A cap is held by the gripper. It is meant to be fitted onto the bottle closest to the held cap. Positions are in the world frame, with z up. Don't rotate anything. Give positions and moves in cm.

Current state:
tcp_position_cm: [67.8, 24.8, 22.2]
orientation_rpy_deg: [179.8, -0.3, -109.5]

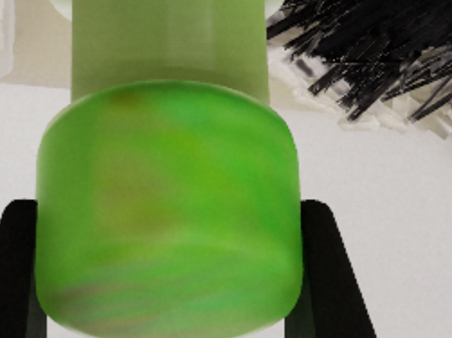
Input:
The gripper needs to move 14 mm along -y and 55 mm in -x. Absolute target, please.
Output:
[62.3, 23.4, 22.2]
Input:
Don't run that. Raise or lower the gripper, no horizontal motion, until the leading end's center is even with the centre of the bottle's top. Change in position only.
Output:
[0.0, 0.0, -0.7]
